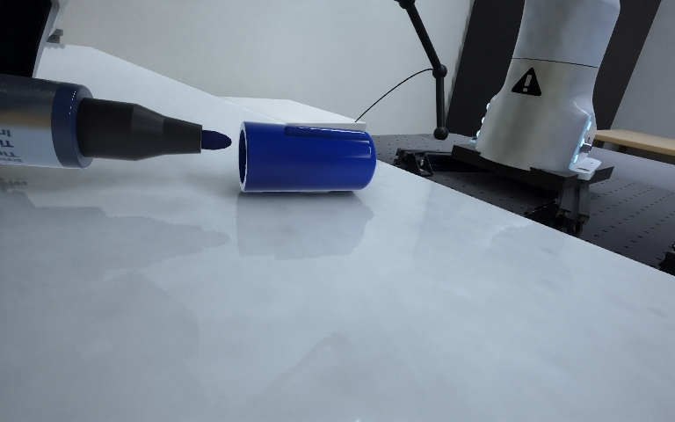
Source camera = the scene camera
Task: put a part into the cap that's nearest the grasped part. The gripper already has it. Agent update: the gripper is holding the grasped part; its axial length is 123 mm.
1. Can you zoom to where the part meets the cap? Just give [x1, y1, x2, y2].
[120, 40, 310, 230]
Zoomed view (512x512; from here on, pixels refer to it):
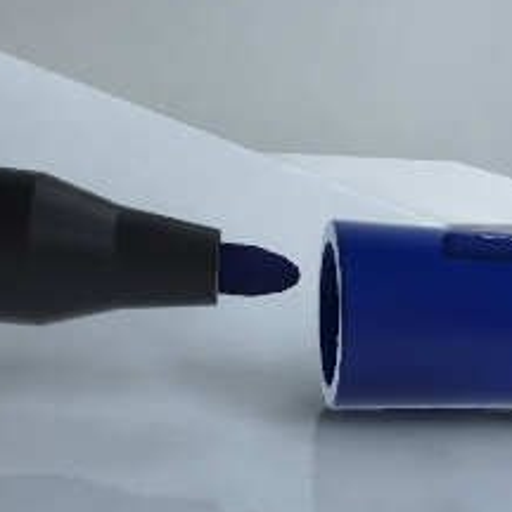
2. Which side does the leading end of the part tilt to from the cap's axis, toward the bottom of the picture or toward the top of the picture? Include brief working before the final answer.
Leading end at [300, 275]
20 mm back along its center line: [56, 251]
If it were straight, that would be at [54, 264]
The difference has a component of 13.2 px toward the top of the picture
At about 12.03 px/mm, that's 13.2 / 12.03 = 1.1 mm
Its rear end leans asin(1.1 / 20) = 3° that way, so its leading end points toward the bottom of the picture
Final answer: down
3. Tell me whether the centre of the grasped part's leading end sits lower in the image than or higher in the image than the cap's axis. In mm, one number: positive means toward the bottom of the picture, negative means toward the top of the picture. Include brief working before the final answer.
Leading end at [300, 275], cap at [328, 314]
Gap along the axis ≈ 2.7 mm
Pushed straight in, it lands at [330, 277]
Its miss has a component of 37.6 px toward the top of the picture
Scale that way ≈ 10.83 px/mm
Offset = 37.6 / 10.83 = 3.5 mm
Final answer: -3.5
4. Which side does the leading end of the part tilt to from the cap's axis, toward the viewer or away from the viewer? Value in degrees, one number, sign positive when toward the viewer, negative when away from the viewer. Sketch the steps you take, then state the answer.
Leading end at [300, 275]
20 mm back along its center line: [56, 251]
If it were straight, that would be at [54, 264]
The difference has a component of 1.9 px away from the viewer
At about 1.38 px/mm, that's 1.9 / 1.38 = 1.4 mm
Its rear end leans asin(1.4 / 20) = 4° that way, so its leading end points toward the viewer
Final answer: 4
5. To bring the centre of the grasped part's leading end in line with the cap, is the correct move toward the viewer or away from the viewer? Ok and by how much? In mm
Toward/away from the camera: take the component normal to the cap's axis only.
away, 1.5 mm
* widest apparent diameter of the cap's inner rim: 146 px
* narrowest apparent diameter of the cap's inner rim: 20 px
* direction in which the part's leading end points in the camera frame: [0.95, 0.05, 0.31]
